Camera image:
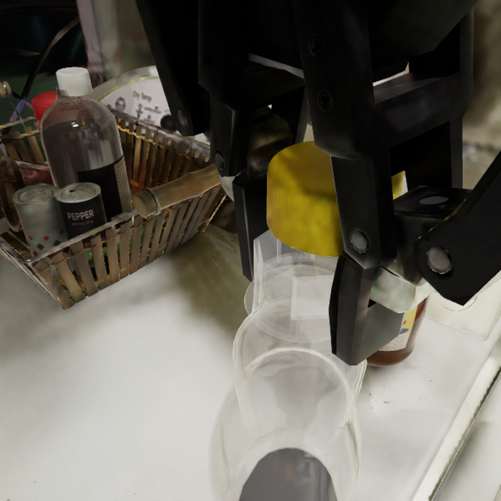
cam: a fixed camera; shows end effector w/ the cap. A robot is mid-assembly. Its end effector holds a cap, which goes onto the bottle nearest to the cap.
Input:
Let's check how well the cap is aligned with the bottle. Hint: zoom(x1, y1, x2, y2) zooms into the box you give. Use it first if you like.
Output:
zoom(190, 80, 480, 370)
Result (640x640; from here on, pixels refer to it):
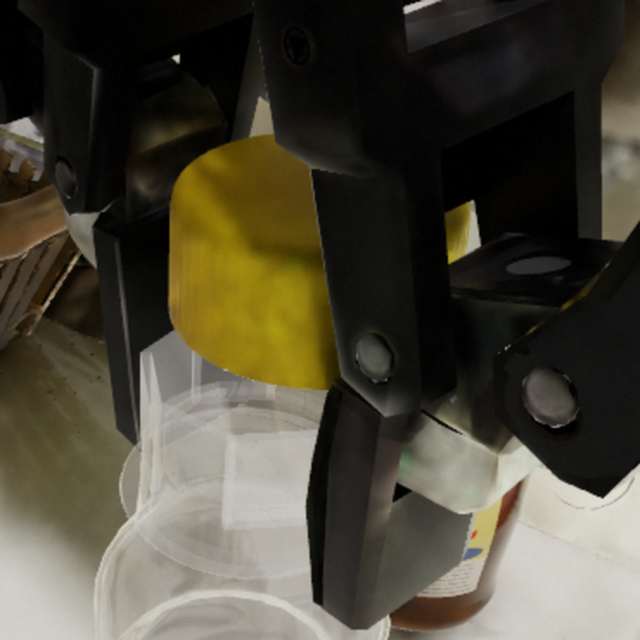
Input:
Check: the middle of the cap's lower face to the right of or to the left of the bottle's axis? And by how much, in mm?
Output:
Right, 5.8 mm
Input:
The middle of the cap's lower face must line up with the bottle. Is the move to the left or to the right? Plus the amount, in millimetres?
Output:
Left, 5.8 mm
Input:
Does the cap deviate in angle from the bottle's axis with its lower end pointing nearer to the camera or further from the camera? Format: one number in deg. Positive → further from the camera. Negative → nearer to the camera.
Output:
+2
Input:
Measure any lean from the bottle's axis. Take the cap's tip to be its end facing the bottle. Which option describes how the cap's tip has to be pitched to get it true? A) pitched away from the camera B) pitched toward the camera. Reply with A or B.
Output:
B
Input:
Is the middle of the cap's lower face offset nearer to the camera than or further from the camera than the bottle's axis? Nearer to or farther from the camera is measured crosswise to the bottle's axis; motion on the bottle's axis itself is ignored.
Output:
Further
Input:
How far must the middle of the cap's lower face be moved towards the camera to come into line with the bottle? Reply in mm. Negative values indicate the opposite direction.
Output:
+6.9
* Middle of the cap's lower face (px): (309, 309)
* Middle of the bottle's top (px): (256, 370)
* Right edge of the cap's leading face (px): (454, 318)
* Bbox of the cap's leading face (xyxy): [168, 241, 454, 393]
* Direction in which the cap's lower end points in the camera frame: [0.03, 0.81, 0.58]
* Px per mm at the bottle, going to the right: 8.3
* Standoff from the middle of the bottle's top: 5.2 mm
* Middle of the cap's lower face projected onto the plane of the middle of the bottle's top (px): (305, 344)
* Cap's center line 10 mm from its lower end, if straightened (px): (317, 236)
